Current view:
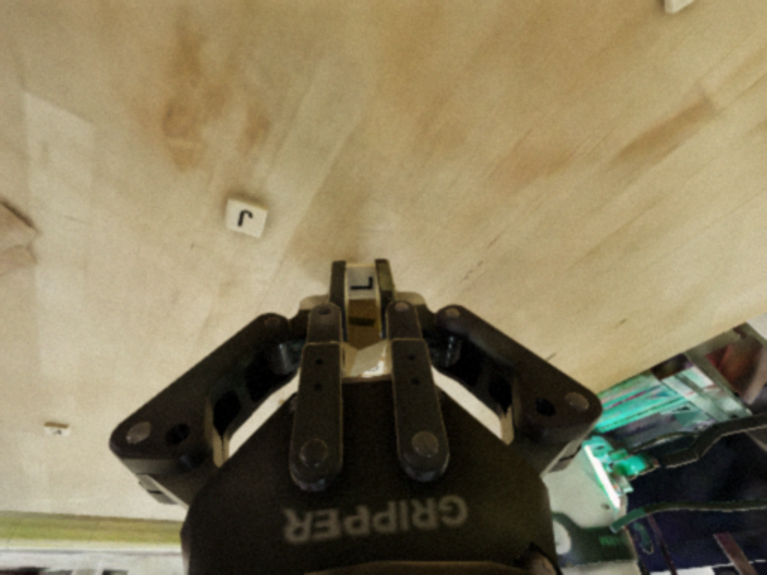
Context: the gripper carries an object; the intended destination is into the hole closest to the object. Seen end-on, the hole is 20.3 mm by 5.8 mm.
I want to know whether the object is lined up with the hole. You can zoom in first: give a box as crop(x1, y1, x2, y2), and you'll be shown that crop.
crop(280, 240, 430, 390)
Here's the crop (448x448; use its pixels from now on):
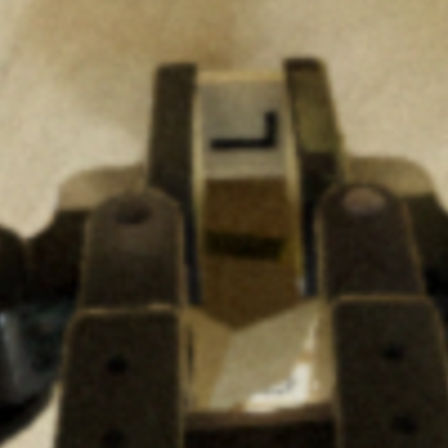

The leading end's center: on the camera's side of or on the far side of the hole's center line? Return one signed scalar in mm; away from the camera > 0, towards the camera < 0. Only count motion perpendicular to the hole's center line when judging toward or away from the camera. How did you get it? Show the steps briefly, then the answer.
Leading end at (246, 172), hole at (233, 245)
Gap along the axis ≈ 12.9 mm
Pushed straight in, it lands at (232, 220)
Its miss has a component of 23.2 px away from the camera
Scale that way ≈ 4.07 px/mm
Offset = 23.2 / 4.07 = 5.7 mm
Answer: 5.7

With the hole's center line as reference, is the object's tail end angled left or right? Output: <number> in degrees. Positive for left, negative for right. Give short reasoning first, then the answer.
Leading end at (246, 172)
10 mm back along its center line: (244, 122)
If it were straight, that would be at (258, 132)
The difference has a component of 16.1 px left
At about 5.86 px/mm, that's 16.1 / 5.86 = 2.7 mm
Its tail end leans asin(2.7 / 10) = 16° that way, so its leading end points right
Answer: 16

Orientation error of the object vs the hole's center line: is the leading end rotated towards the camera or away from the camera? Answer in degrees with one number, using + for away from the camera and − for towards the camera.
-12

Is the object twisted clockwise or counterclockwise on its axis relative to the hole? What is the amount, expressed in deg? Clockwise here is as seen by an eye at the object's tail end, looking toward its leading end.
clockwise, 2°
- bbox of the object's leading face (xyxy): [193, 164, 300, 180]
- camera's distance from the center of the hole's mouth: 17.8 cm
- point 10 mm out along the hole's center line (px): (244, 208)
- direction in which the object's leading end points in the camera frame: [0.00, 0.87, 0.49]
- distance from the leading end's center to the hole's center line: 5.9 mm
